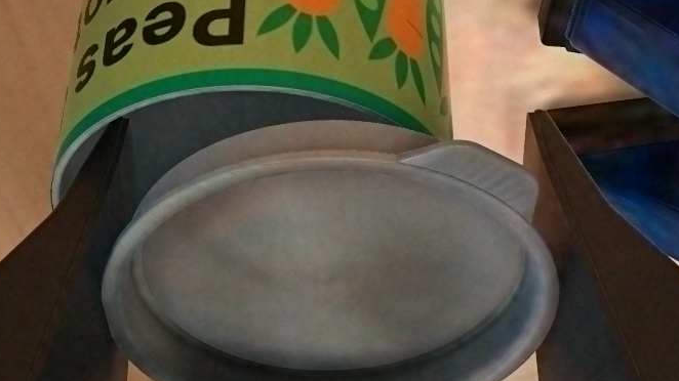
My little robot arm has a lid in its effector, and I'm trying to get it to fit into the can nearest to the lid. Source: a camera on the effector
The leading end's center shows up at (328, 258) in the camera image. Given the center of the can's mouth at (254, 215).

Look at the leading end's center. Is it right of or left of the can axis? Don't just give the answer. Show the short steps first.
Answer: Leading end at (328, 258), can at (254, 215)
Gap along the axis ≈ 11.0 mm
Pushed straight in, it lands at (328, 197)
Its miss has a component of 73.5 px right
Scale that way ≈ 6.45 px/mm
Offset = 73.5 / 6.45 = 11.4 mm
=> Right

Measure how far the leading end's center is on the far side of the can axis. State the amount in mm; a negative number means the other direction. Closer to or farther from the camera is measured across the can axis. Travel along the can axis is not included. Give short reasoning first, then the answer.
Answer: Leading end at (328, 258), can at (254, 215)
Gap along the axis ≈ 11.0 mm
Pushed straight in, it lands at (328, 197)
Its miss has a component of 19.5 px closer to the camera
Scale that way ≈ 3.63 px/mm
Offset = 19.5 / 3.63 = 5.4 mm
=> -5.4

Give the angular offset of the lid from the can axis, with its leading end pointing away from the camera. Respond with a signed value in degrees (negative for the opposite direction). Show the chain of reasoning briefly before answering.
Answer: If it were straight, the lid would be seen about 58° from end-on
It's seen about 52° from end-on
Its back end leans 58 - 52 = 6° closer to the camera, so its leading end points farther from the camera
=> 6

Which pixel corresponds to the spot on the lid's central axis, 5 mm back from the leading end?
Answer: (328, 285)

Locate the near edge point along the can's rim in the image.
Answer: (251, 90)

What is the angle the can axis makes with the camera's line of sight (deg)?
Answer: 56°

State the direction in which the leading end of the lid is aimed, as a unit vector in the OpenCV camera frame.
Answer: [0.01, -0.75, 0.66]

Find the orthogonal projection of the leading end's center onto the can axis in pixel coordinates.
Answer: (251, 275)

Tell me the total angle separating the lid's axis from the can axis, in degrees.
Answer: 6°
